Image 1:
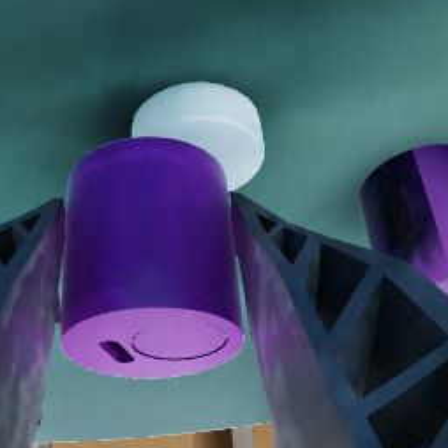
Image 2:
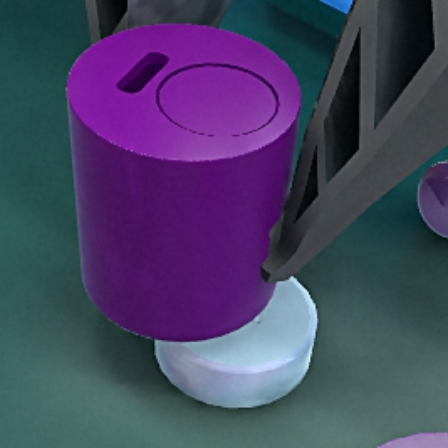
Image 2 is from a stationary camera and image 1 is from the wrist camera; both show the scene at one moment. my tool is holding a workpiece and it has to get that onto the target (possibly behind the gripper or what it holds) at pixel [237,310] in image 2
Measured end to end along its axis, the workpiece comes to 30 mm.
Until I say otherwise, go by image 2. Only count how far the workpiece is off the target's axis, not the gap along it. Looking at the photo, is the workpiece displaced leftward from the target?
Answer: Yes

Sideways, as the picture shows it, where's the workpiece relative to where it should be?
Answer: Too far left

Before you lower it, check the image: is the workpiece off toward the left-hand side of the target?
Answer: Yes

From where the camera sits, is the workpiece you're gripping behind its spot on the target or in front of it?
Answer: Behind

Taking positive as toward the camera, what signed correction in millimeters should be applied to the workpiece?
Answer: +4.0 mm

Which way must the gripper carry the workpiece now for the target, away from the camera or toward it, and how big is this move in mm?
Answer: Toward the camera, 4.0 mm.
